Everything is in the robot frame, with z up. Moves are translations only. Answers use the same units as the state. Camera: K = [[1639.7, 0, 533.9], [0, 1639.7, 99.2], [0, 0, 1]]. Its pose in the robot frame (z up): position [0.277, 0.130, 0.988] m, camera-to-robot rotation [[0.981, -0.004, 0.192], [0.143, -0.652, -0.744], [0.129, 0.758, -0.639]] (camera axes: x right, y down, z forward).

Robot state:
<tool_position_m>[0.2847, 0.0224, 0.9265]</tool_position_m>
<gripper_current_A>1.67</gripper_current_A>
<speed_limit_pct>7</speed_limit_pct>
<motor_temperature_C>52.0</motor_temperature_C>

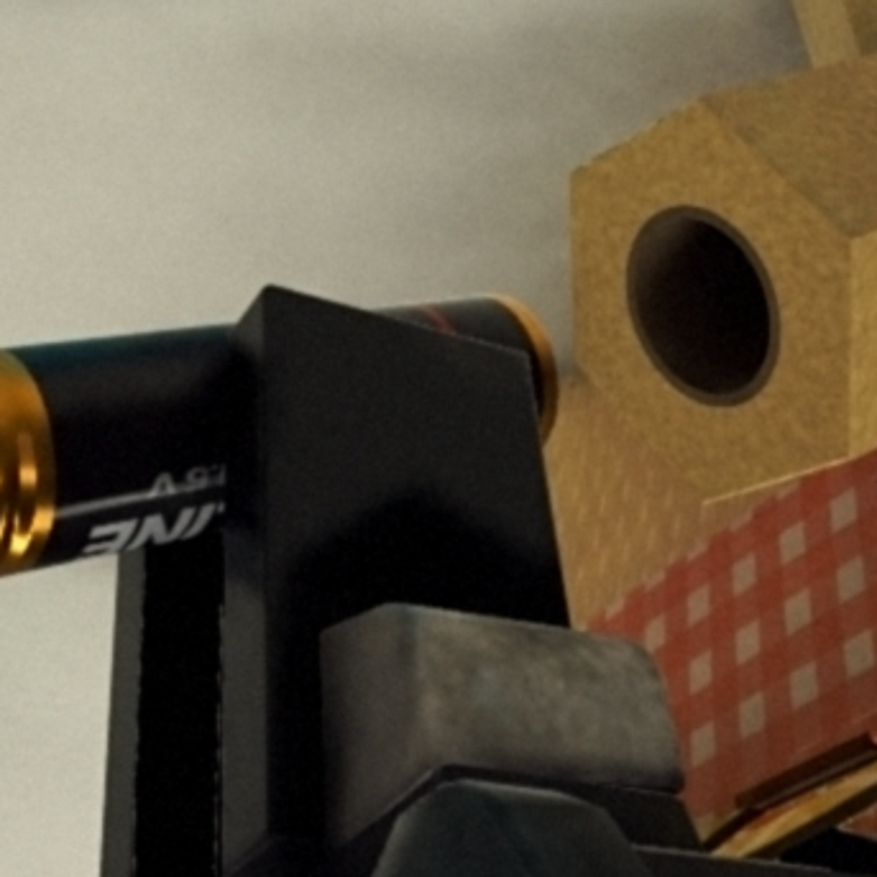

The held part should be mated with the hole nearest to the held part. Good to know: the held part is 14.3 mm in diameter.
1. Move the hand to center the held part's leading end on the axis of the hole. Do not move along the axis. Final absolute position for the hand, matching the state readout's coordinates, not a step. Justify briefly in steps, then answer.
Now at [0.2847, 0.0224, 0.9265]
Move by [-0.0017, -0.0033, -0.0011]
x: 0.2847 - 0.0017 = 0.2830
y: 0.0224 - 0.0033 = 0.0191
z: 0.9265 - 0.0011 = 0.9254
=> [0.2830, 0.0191, 0.9254]
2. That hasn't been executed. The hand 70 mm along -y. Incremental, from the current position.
[0.0000, -0.0700, 0.0000]
